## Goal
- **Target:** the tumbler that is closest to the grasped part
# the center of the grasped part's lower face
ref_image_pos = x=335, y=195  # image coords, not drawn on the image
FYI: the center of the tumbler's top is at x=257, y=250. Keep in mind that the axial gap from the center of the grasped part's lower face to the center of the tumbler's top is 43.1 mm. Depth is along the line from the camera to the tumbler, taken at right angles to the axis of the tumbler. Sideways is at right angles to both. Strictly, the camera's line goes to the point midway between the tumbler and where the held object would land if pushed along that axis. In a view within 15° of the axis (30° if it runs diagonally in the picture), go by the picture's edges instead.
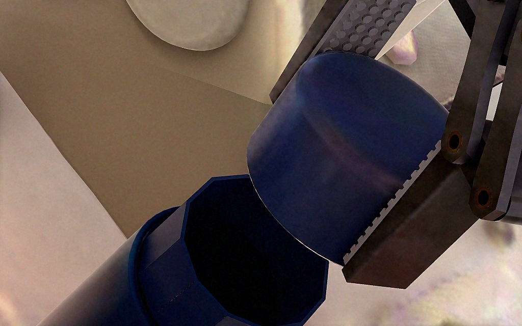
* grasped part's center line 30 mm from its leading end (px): x=385, y=131
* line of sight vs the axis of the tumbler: 41.4°
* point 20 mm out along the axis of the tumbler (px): x=288, y=225
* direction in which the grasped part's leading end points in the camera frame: [-0.49, 0.67, 0.56]
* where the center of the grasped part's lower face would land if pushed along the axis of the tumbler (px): x=265, y=251
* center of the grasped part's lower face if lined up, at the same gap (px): x=326, y=194

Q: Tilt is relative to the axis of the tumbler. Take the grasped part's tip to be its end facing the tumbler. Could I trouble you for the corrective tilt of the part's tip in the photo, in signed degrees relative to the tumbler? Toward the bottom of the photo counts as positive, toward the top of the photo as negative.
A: -10.8°

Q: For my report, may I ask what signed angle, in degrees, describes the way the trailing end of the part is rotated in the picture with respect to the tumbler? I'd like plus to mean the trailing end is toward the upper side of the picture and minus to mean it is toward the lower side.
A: +10.8°

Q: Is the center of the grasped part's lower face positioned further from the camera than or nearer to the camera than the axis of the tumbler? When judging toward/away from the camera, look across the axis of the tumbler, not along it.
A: further

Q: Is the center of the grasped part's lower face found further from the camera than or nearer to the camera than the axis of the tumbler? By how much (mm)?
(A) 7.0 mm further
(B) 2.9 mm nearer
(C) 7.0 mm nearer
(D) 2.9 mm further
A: D

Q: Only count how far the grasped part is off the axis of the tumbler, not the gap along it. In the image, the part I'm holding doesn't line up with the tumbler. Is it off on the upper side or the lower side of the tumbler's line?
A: lower

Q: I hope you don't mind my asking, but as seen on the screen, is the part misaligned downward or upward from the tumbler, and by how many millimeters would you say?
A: Downward, 2.1 mm

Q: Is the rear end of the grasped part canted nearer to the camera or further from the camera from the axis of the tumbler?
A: further

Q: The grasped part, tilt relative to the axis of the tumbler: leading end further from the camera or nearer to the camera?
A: nearer
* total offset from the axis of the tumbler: 3.5 mm
